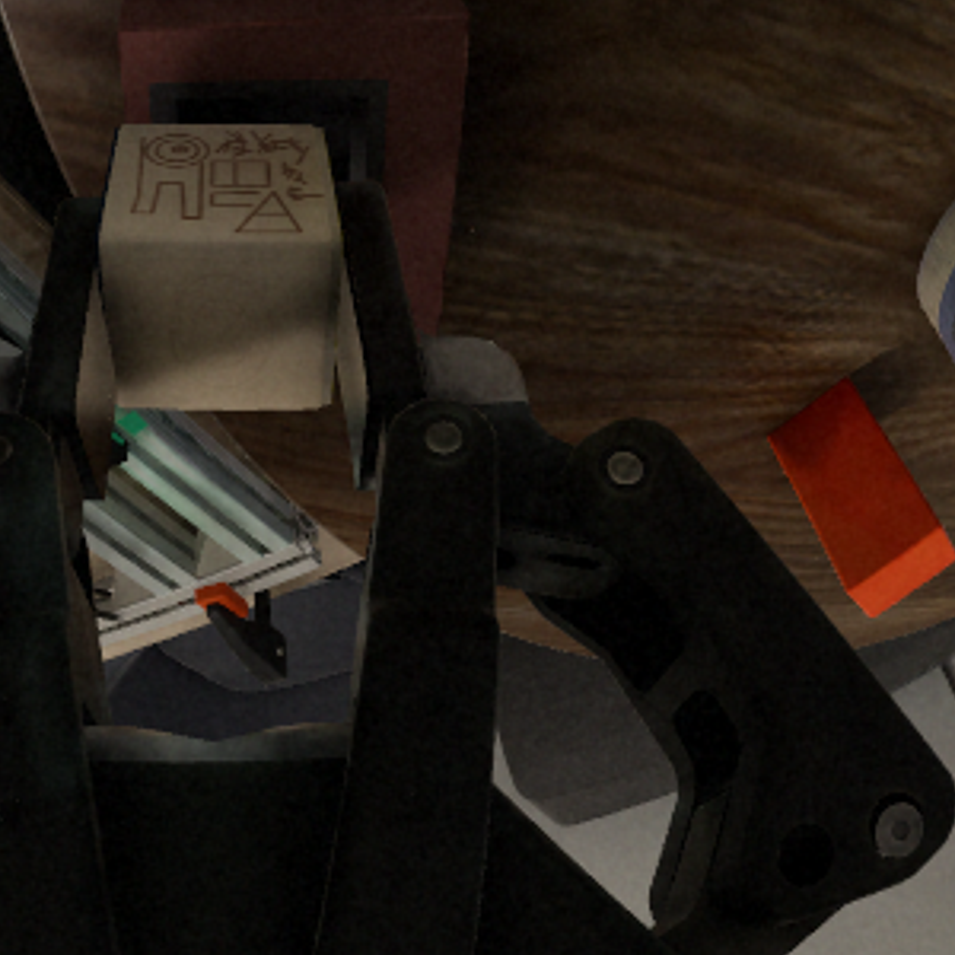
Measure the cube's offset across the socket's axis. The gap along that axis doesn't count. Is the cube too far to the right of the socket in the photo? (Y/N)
N

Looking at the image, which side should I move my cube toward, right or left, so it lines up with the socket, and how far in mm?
Right, 8.2 mm

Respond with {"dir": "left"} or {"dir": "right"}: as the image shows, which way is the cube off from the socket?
{"dir": "left"}

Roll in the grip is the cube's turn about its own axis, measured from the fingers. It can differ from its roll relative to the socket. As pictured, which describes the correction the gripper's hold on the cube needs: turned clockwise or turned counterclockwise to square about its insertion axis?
It needs to be turned counterclockwise.

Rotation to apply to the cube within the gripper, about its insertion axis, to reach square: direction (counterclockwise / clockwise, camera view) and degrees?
counterclockwise, 2°

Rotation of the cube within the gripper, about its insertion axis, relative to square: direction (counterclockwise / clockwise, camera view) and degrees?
clockwise, 2°

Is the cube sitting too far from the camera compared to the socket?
No
